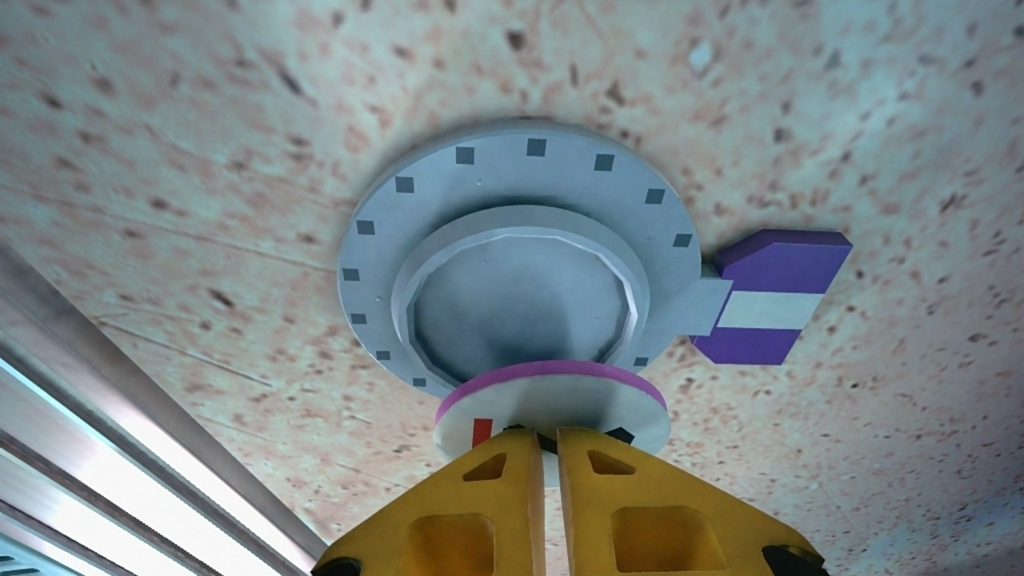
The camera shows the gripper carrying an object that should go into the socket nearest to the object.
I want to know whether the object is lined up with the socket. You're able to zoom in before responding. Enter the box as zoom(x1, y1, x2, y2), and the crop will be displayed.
zoom(200, 86, 690, 576)
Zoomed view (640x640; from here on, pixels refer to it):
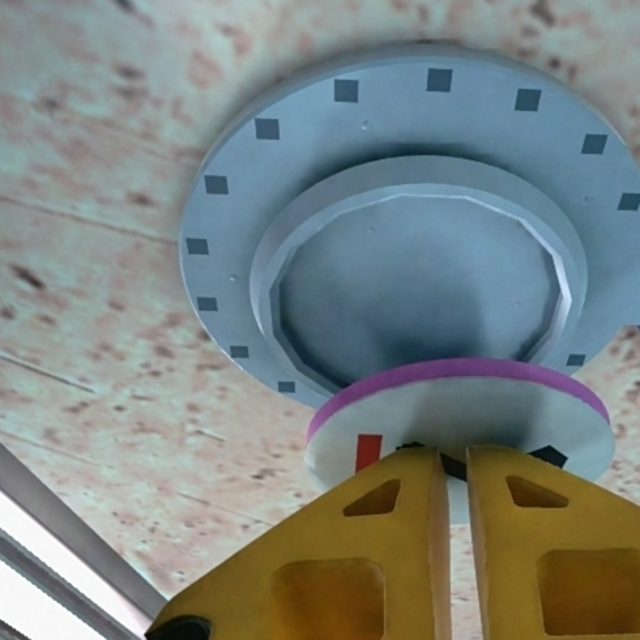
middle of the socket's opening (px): [420, 317]
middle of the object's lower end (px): [457, 441]
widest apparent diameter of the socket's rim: 293 px
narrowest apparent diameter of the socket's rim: 208 px
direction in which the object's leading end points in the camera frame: [-0.02, -0.73, 0.68]
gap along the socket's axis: 16.3 mm
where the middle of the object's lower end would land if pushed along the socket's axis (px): [448, 351]

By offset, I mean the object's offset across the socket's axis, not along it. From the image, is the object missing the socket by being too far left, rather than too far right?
No

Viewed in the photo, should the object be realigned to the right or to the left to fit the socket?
Left

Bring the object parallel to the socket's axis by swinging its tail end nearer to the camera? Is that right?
yes

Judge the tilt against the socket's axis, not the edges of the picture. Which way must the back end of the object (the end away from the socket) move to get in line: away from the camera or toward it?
Toward it

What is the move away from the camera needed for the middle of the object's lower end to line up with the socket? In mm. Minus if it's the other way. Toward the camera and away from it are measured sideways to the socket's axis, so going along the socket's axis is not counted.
-7.8

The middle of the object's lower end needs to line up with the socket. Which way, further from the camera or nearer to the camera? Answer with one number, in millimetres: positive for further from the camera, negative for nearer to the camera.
-7.8

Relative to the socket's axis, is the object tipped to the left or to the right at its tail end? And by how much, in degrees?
1° left
